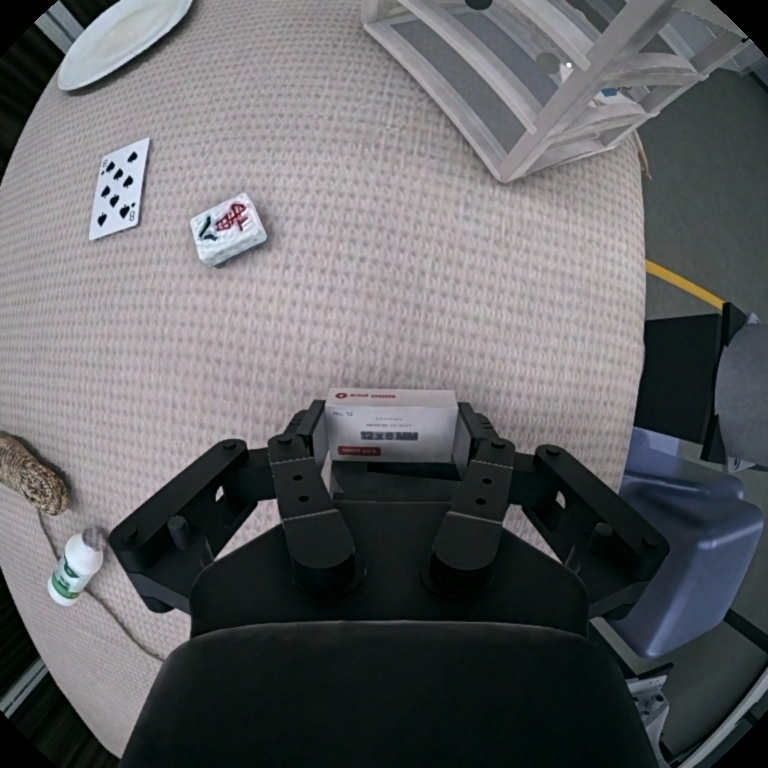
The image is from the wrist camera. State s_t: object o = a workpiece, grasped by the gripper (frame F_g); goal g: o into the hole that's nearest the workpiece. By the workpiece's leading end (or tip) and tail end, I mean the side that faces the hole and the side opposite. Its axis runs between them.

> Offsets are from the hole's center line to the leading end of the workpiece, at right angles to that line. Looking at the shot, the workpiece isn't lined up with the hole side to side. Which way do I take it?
Right

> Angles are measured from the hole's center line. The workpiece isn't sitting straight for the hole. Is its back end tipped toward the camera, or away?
Toward

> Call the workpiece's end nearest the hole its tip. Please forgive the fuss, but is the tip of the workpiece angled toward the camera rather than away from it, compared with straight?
No

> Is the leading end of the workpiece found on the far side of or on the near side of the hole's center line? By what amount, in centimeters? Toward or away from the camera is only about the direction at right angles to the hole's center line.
Near side, 0.48 cm

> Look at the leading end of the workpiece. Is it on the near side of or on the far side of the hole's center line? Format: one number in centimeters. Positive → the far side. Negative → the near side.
-0.48

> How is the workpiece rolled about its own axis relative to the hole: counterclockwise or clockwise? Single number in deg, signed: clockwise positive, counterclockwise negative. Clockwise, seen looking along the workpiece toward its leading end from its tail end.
1

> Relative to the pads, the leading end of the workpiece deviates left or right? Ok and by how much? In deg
0°

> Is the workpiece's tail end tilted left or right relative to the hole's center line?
Left

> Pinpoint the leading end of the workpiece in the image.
(390, 452)

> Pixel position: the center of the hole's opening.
(424, 469)

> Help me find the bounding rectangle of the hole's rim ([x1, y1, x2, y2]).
[367, 454, 482, 482]

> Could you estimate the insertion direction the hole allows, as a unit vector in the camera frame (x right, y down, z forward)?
[-0.15, 0.94, 0.31]

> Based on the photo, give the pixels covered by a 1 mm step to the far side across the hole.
1.0

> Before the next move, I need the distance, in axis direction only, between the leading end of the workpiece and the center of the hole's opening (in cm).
0.81 cm

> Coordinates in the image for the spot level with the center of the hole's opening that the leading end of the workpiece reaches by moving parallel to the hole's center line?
(387, 466)

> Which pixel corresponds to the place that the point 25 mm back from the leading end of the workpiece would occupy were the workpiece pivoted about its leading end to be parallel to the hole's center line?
(399, 403)
